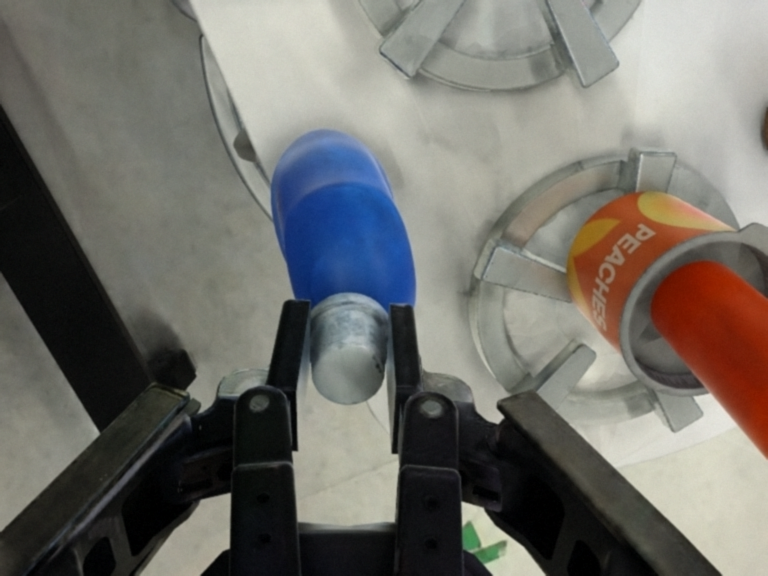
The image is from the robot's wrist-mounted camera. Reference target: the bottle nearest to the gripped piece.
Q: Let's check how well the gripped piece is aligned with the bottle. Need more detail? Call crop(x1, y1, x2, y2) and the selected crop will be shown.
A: crop(250, 250, 410, 410)
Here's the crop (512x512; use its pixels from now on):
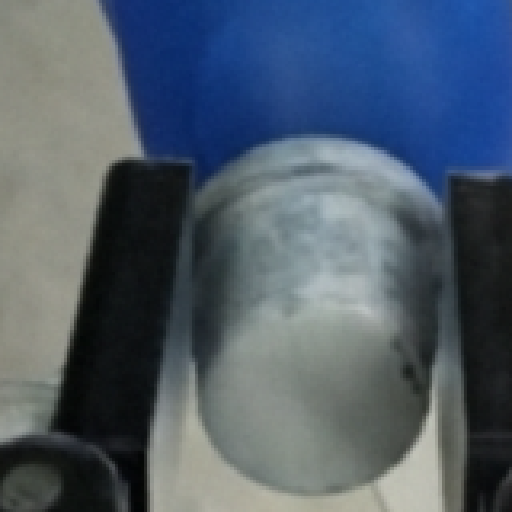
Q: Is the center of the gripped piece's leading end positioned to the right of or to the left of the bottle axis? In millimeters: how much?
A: 5.6 mm left
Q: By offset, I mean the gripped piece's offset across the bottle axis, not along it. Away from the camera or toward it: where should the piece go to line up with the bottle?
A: Toward it
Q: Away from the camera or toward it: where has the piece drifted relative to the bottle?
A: Away from it
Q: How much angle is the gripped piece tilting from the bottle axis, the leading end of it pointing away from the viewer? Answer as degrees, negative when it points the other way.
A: -4
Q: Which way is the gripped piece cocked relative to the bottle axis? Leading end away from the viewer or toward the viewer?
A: Toward
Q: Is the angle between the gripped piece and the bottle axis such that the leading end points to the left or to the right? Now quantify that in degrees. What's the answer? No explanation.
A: 6° right
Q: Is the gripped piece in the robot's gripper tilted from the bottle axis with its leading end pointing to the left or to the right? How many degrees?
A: 6° right
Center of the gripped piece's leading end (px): [315, 260]
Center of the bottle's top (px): [354, 167]
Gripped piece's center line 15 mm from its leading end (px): [314, 344]
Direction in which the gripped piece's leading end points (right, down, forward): [-0.04, -0.42, 0.91]
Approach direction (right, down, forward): [-0.13, -0.33, 0.93]
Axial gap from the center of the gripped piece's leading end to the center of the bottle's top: 4.9 mm
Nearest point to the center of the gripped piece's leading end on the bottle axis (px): [359, 186]
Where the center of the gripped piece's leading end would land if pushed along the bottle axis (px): [310, 239]
